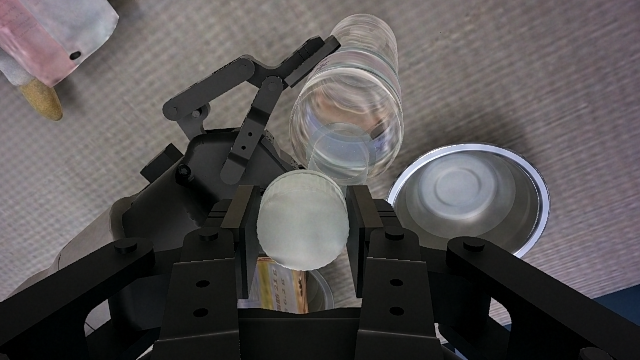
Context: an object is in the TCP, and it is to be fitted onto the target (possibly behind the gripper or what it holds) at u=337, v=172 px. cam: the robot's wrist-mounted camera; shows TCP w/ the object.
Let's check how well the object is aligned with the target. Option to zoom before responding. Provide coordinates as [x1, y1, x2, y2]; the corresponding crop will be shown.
[210, 110, 410, 310]
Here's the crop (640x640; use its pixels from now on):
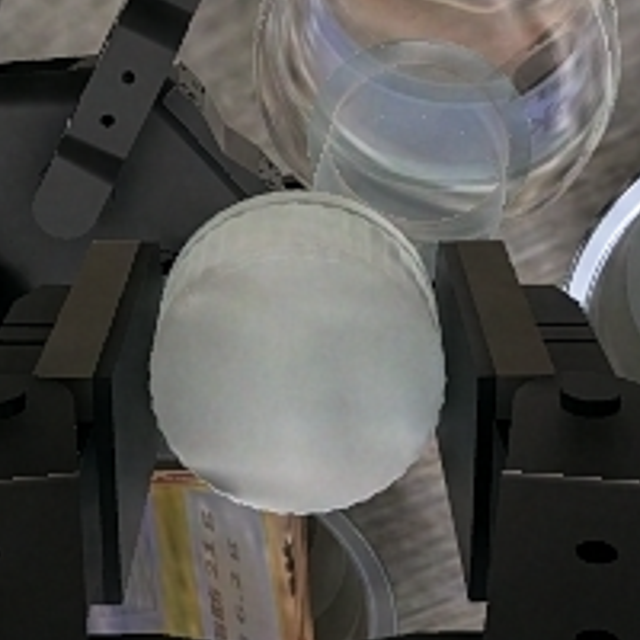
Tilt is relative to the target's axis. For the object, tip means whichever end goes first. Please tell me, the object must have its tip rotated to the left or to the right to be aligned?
To the right.
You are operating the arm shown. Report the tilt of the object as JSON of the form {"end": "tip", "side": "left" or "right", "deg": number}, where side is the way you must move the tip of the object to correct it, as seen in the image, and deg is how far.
{"end": "tip", "side": "right", "deg": 5}
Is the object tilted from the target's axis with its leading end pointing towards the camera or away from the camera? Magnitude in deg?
12° away
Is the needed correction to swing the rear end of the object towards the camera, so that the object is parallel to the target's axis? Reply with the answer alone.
no
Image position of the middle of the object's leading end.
[298, 323]
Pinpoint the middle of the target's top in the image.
[407, 200]
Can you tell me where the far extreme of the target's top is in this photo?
[387, 280]
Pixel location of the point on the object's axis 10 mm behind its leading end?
[296, 361]
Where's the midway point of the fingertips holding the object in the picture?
[298, 348]
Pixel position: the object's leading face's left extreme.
[160, 296]
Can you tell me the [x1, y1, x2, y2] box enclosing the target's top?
[312, 113, 504, 282]
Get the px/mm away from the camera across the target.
6.7
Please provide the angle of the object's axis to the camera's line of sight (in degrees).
23
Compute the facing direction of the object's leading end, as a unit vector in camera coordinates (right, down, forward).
[-0.01, -0.33, 0.94]
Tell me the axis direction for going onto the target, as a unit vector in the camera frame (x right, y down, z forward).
[0.12, -0.49, 0.86]
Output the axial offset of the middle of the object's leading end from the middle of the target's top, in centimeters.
3.4
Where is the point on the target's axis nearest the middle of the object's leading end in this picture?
[380, 347]
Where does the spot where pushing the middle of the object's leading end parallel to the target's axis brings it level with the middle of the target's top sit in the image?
[338, 180]
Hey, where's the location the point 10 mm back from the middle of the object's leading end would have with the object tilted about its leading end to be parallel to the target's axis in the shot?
[284, 376]
